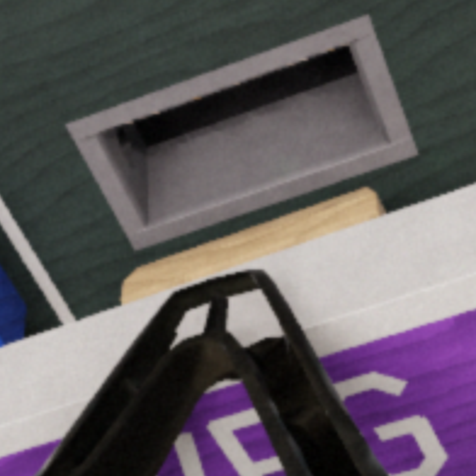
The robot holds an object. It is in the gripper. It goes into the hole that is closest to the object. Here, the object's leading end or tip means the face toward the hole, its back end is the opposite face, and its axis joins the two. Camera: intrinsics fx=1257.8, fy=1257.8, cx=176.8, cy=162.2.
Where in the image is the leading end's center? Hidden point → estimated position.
[270, 264]
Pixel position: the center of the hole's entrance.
[243, 139]
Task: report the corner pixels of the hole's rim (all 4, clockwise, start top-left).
[98, 134], [349, 44], [387, 144], [147, 226]
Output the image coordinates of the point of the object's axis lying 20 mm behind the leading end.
[270, 358]
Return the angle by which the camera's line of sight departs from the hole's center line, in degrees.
35
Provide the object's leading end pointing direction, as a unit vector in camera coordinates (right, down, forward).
[0.06, -0.58, 0.81]
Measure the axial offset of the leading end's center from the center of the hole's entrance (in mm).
21.7
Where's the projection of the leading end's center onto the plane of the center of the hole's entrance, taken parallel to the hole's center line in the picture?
[257, 178]
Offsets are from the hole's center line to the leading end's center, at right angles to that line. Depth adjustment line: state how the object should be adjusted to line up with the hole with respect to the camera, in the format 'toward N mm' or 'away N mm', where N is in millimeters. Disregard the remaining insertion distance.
toward 8.1 mm
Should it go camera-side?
Yes.
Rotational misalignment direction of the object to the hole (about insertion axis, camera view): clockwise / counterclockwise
counterclockwise
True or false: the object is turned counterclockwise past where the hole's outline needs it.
True
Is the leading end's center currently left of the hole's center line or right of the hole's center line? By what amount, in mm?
1.2 mm right
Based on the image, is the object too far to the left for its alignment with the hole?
No
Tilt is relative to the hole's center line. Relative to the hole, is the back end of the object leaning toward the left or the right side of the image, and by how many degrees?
Toward the left side, 6 degrees
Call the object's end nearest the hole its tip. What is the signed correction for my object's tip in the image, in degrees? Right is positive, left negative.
-6°
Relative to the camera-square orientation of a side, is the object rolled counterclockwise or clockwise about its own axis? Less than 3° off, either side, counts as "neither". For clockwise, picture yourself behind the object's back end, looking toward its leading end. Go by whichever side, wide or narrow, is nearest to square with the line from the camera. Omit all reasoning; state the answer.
counterclockwise
